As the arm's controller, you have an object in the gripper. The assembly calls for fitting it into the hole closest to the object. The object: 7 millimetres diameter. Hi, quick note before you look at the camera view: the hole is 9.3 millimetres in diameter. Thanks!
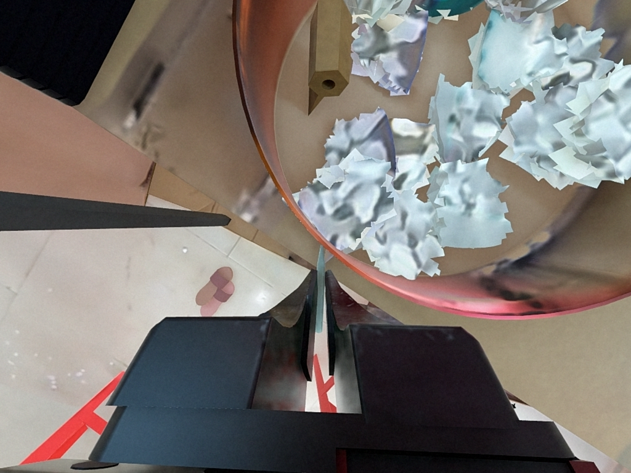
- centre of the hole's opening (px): [328, 84]
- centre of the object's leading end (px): [321, 245]
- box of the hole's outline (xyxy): [321, 79, 335, 89]
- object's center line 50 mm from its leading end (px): [319, 302]
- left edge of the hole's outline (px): [321, 84]
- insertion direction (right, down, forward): [0.04, -1.00, -0.07]
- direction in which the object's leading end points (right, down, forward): [0.03, -0.95, -0.32]
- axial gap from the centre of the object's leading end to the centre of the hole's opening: 109.1 mm
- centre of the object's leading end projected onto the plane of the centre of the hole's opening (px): [328, 87]

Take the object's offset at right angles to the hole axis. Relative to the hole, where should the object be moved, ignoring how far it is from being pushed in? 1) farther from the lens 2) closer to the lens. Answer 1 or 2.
2

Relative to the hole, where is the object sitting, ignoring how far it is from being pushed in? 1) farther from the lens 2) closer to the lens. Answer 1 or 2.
1

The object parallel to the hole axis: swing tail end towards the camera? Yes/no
yes
